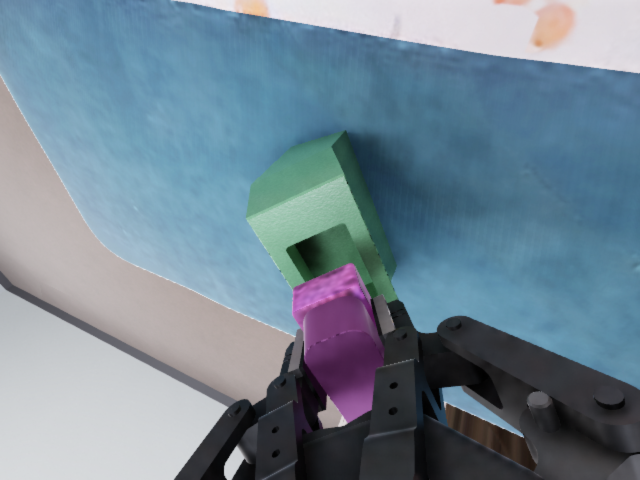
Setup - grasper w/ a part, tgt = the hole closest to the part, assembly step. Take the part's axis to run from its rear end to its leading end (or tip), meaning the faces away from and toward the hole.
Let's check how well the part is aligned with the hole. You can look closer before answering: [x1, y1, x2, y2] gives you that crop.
[190, 210, 440, 460]
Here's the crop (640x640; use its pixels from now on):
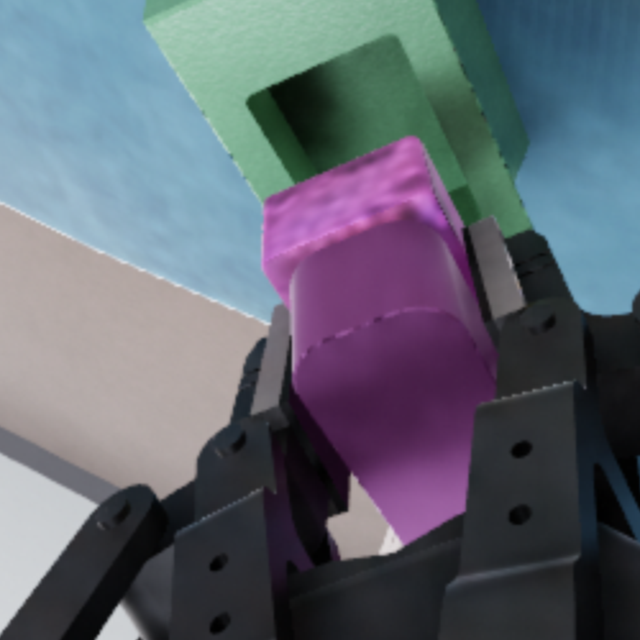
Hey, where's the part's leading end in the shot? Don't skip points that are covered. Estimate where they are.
(404, 284)
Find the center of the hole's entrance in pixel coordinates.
(378, 177)
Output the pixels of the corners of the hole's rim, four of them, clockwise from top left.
(241, 98), (395, 30), (496, 245), (364, 298)
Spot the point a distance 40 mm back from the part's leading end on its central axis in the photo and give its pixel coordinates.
(435, 448)
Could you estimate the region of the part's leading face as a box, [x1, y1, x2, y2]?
[259, 131, 532, 412]
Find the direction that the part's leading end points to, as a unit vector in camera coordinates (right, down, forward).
[-0.05, -0.46, 0.89]
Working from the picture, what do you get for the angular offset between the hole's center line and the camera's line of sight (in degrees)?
39°
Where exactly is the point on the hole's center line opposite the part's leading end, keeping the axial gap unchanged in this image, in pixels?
(399, 262)
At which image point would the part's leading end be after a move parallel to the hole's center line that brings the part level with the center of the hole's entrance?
(383, 198)
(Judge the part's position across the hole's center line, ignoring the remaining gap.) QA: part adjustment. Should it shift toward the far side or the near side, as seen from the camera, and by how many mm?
Near side, 6.3 mm
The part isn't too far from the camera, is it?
Yes, it is.
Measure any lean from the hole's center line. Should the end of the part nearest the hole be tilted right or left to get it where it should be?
left
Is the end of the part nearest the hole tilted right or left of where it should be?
right
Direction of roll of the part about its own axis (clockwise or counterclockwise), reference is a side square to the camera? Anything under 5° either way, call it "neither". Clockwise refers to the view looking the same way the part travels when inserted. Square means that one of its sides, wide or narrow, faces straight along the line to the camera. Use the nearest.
Counterclockwise
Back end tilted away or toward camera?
toward
